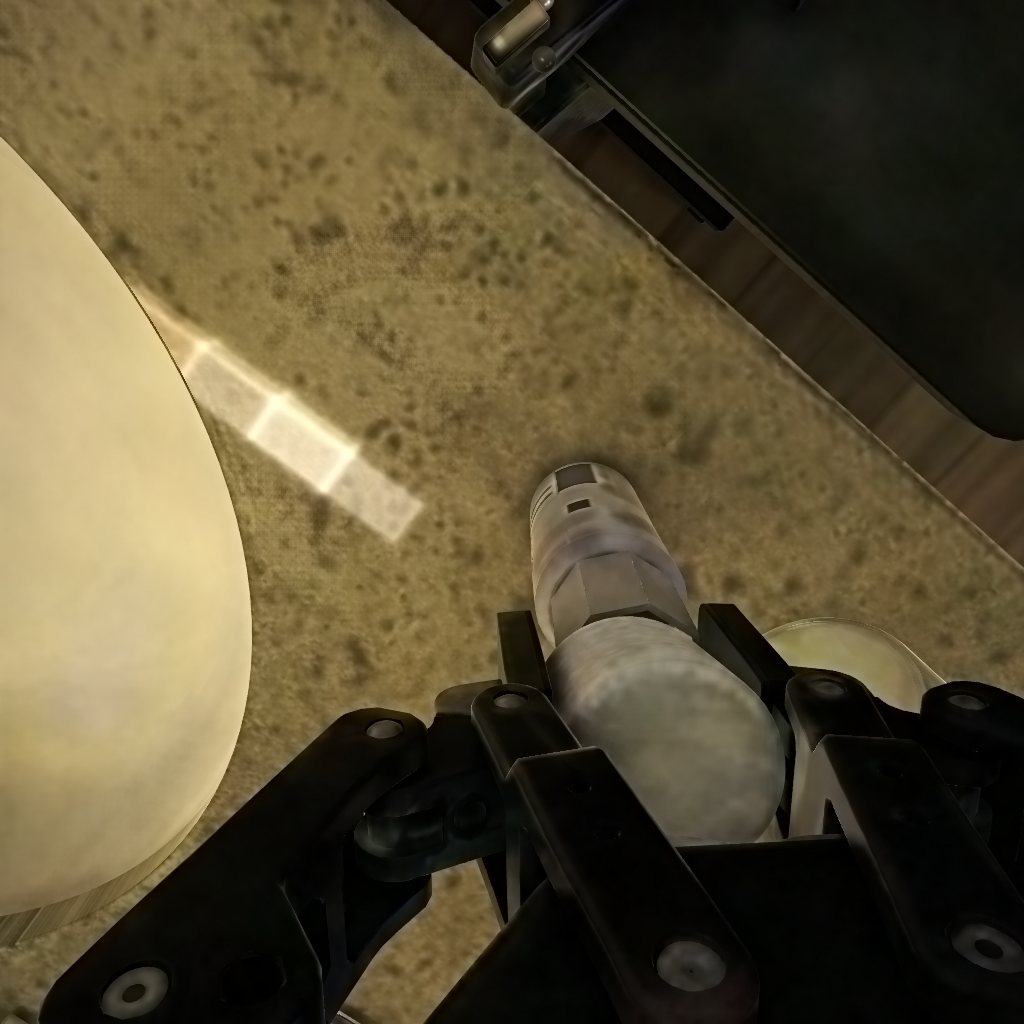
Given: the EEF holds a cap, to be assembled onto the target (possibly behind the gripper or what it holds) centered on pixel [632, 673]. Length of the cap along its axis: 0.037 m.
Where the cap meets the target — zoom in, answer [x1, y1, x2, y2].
[370, 530, 830, 990]
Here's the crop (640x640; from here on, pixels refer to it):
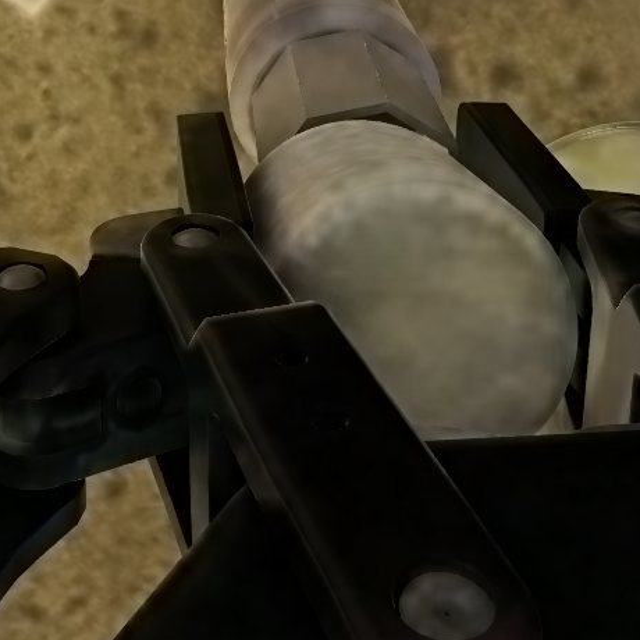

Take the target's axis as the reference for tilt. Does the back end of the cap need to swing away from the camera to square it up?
Yes

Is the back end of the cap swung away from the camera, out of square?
No

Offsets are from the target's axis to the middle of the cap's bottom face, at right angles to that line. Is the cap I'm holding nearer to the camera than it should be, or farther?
It's farther than it should be.

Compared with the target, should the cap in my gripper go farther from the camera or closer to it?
It should go closer to the camera.

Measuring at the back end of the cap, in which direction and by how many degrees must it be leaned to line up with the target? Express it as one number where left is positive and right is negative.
+7°
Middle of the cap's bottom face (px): (354, 241)
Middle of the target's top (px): (365, 200)
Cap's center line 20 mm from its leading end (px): (385, 288)
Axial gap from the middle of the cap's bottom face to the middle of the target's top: 6.0 mm
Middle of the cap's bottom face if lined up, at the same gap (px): (371, 220)
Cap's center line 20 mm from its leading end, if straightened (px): (375, 322)
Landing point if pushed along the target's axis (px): (349, 220)
